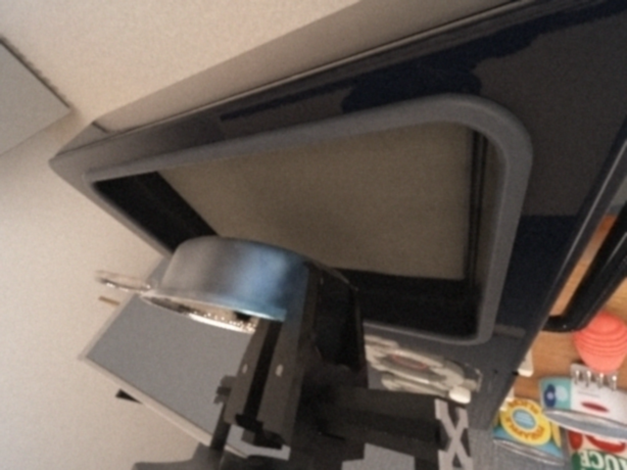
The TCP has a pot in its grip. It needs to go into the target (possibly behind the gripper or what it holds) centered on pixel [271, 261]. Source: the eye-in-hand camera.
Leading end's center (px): [268, 272]
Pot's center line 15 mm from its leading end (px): [260, 299]
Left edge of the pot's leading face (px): [184, 249]
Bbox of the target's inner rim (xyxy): [81, 108, 513, 346]
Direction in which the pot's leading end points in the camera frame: [0.19, -0.88, 0.44]
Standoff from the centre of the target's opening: 10.5 mm
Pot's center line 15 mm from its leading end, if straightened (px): [255, 297]
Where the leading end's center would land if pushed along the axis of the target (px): [276, 257]

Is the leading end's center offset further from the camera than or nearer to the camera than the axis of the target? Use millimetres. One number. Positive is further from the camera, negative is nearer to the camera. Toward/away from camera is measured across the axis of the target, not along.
-8.2

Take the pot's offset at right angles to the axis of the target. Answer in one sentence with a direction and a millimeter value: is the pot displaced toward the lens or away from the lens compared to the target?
It is displaced 8.2 mm toward the lens.

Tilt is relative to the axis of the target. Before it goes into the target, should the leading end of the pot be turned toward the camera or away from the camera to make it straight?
away

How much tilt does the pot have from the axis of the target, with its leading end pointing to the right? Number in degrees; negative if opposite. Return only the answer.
-11

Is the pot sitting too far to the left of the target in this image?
No

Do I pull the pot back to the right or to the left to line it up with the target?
left
